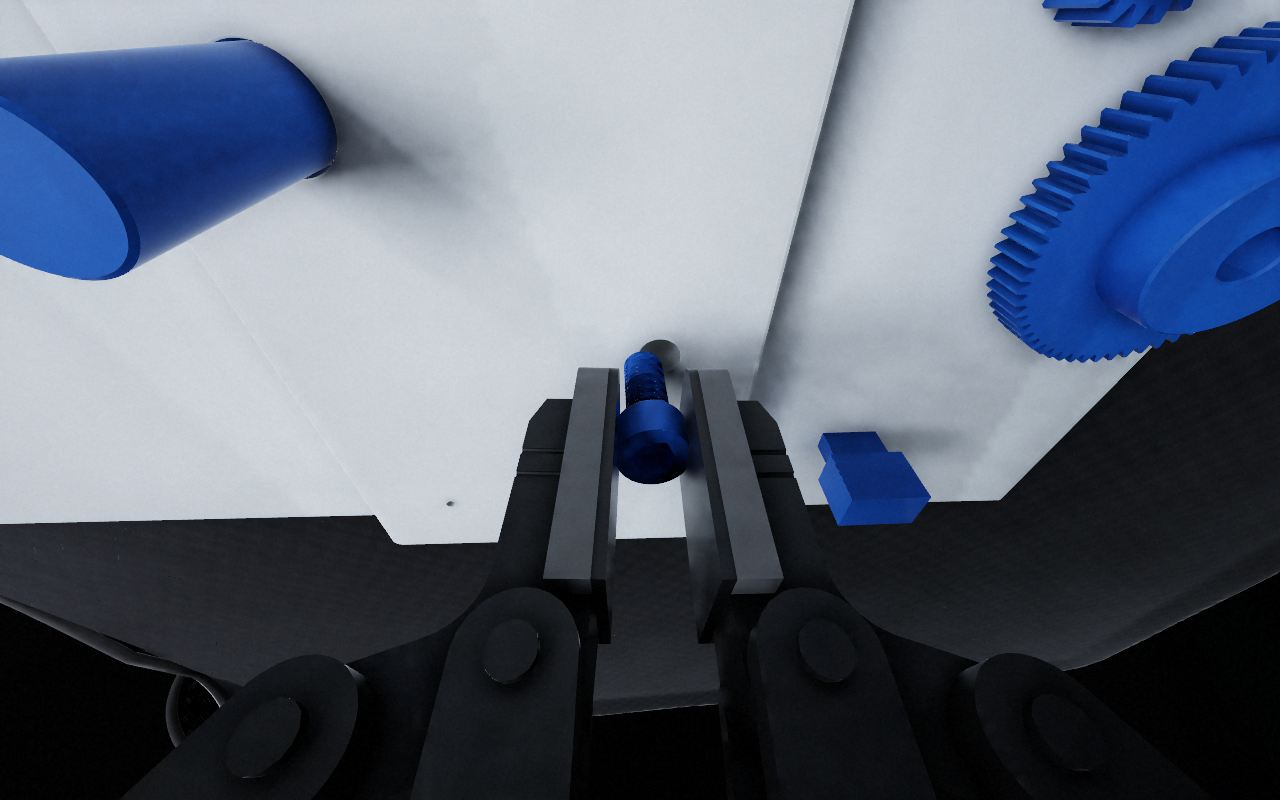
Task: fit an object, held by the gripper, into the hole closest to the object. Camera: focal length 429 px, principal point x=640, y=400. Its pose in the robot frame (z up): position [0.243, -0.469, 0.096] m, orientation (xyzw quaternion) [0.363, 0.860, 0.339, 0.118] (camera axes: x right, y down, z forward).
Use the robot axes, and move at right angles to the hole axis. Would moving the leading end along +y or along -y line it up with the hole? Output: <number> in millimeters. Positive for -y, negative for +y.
-2
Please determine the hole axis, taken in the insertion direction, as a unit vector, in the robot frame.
[0.00, 0.00, -1.00]
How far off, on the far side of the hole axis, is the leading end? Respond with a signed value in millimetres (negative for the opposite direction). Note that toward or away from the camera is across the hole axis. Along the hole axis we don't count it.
1
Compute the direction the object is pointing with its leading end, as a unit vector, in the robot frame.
[0.07, 0.05, -1.00]
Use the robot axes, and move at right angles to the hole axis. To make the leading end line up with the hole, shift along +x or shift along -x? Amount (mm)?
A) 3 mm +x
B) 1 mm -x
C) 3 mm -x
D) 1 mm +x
C
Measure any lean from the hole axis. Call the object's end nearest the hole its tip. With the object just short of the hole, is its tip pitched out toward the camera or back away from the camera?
Back away from the camera
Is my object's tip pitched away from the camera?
Yes.
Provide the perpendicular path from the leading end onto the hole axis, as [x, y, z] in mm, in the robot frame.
[-3.4, 1.8, 0.0]
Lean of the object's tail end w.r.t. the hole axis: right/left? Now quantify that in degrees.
1° right
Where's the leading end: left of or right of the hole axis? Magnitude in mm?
4 mm left
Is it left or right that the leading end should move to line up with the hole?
right
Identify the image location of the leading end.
x=643, y=366
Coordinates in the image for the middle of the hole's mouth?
x=659, y=357
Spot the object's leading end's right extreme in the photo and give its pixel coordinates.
x=662, y=364
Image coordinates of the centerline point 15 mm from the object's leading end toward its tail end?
x=647, y=409
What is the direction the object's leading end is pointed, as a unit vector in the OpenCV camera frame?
[-0.06, -0.60, 0.80]
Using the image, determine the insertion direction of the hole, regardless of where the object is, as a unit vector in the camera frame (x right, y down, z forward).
[-0.04, -0.67, 0.74]
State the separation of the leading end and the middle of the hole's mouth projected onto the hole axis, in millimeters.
2
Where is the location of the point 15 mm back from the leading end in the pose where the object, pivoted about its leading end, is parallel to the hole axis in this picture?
x=646, y=414
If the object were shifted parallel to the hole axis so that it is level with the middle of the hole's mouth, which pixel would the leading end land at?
x=642, y=362
